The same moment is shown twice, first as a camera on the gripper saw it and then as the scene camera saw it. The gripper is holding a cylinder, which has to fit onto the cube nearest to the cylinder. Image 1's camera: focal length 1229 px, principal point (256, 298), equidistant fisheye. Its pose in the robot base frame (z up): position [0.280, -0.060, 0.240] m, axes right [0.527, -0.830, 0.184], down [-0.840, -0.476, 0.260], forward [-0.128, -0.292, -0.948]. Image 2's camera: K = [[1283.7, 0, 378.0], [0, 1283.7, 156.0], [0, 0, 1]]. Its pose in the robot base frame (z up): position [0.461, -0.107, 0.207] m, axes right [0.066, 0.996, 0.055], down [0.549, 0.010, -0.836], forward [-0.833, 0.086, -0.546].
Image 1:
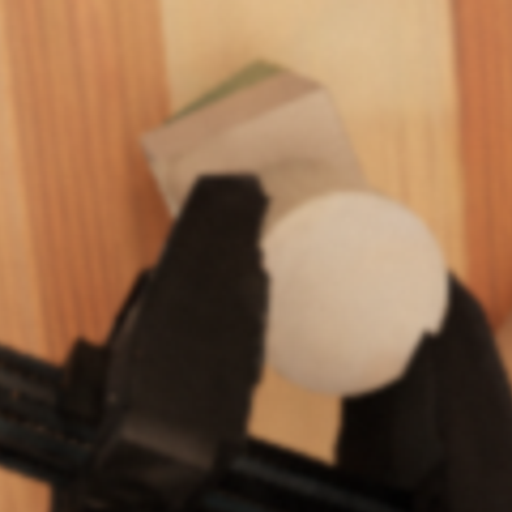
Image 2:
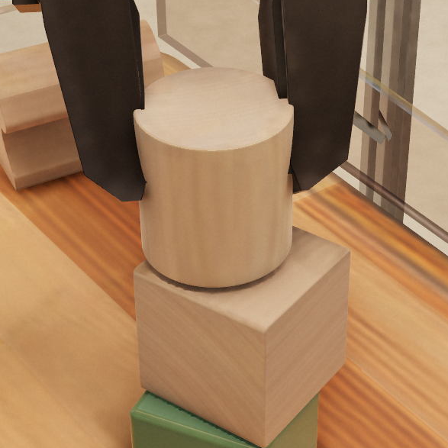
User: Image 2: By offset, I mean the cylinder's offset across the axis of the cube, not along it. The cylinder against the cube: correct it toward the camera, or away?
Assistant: toward the camera
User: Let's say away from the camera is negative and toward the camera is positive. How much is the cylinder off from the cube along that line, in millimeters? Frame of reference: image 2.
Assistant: -3.6 mm
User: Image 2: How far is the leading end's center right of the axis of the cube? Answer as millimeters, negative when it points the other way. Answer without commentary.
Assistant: -4.9
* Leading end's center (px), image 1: (297, 246)
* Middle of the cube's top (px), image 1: (280, 210)
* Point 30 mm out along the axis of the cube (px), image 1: (327, 254)
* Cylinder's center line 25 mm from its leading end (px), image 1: (339, 286)
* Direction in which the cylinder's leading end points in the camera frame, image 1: [-0.19, -0.26, 0.95]
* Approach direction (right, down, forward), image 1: [-0.18, -0.26, 0.95]
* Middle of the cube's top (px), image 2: (243, 257)
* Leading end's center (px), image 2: (217, 241)
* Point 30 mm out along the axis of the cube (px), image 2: (243, 121)
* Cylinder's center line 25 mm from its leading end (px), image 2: (214, 129)
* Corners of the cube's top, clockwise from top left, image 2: (130, 269), (225, 194), (352, 246), (265, 330)
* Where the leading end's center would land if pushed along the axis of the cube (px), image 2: (217, 246)
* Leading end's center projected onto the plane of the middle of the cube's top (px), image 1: (295, 245)
